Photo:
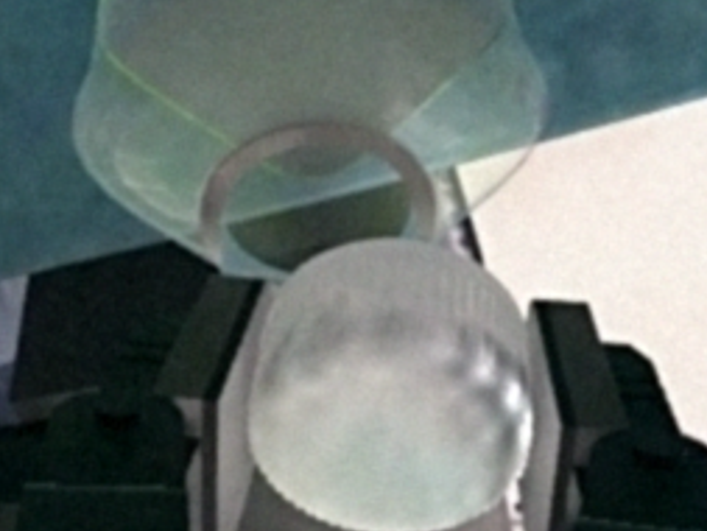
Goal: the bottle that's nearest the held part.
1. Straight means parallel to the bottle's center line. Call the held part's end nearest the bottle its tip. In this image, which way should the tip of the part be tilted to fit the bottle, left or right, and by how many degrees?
Left, 8 degrees
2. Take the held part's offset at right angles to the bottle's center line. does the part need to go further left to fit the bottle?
yes
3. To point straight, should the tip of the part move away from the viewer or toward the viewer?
toward
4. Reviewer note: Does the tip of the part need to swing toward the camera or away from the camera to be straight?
The tip needs to swing 8° toward the camera.
